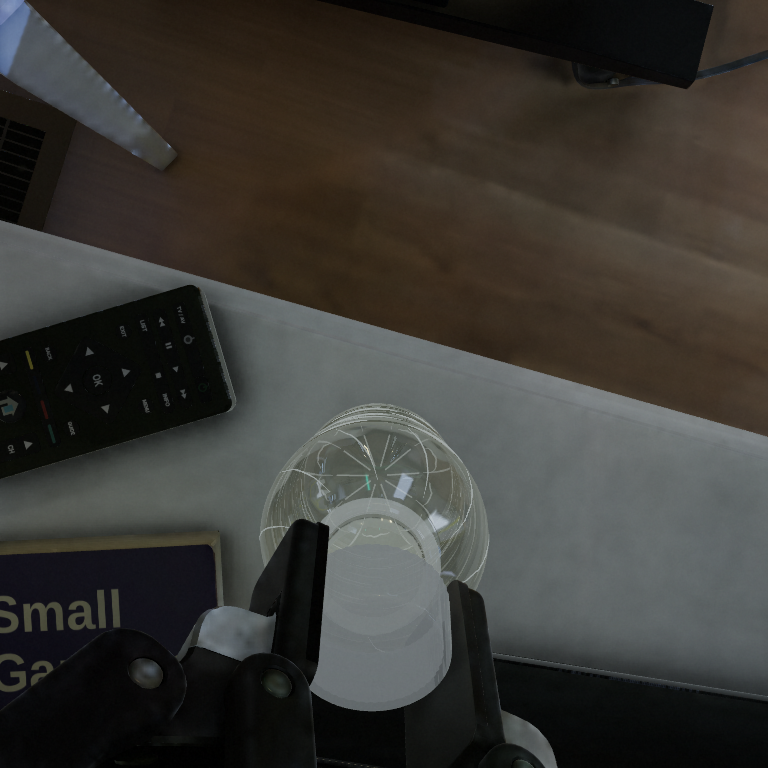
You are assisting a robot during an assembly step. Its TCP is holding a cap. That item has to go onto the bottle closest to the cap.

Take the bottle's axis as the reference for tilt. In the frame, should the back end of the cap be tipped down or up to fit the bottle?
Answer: up
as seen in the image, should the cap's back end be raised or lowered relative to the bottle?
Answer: it should be raised.
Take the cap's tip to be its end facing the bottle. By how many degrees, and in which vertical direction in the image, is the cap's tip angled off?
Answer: 28° up
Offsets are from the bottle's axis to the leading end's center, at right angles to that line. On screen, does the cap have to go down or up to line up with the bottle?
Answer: Down
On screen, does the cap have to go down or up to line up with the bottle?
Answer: Down
